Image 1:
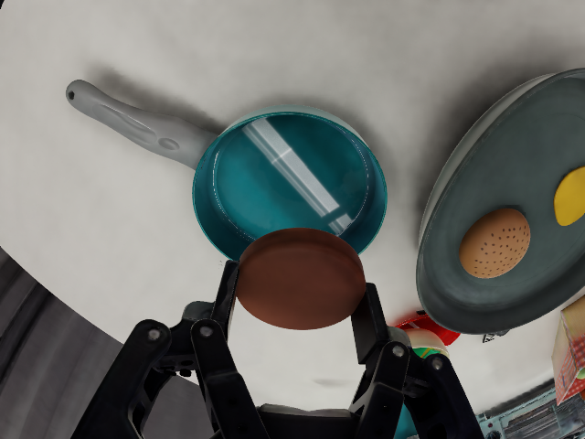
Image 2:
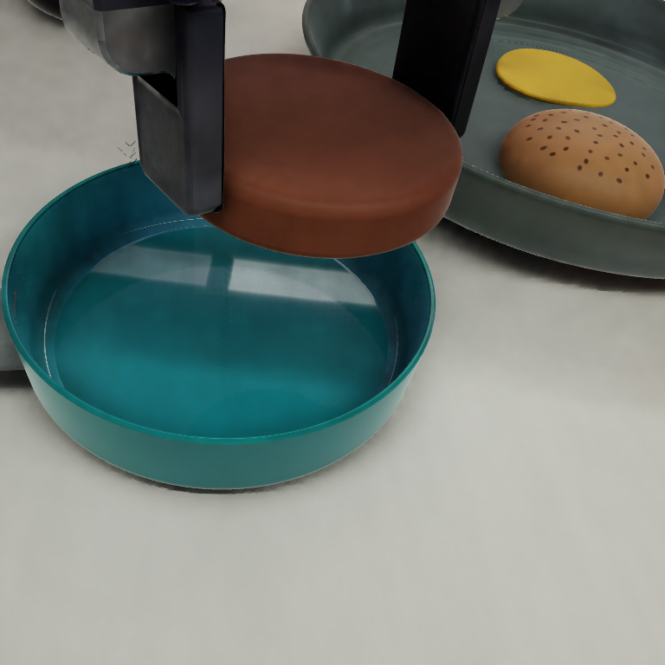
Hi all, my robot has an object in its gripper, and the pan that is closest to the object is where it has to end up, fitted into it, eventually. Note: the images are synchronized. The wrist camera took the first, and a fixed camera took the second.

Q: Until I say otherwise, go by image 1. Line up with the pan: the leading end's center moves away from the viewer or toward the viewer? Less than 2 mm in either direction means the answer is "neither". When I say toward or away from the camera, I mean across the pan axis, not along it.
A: Toward
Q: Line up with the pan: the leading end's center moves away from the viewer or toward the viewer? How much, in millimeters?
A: Toward, 15.8 mm
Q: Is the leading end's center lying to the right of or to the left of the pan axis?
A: Right
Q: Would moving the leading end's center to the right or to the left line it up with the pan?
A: Left
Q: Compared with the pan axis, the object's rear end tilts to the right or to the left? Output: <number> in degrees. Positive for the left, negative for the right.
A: 0
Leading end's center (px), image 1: [301, 275]
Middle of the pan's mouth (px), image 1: [288, 210]
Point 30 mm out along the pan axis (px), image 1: [285, 244]
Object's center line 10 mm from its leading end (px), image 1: [300, 290]
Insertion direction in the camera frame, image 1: [0.04, -0.59, 0.81]
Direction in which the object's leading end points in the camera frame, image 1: [0.04, -0.59, 0.80]
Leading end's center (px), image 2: [310, 170]
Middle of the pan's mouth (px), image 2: [230, 266]
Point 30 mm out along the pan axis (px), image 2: [234, 171]
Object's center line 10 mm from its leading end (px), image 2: [315, 131]
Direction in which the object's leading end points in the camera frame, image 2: [-0.15, 0.68, 0.72]
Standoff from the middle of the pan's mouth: 35.2 mm
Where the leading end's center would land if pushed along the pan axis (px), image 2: [294, 283]
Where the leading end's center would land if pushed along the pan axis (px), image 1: [302, 232]
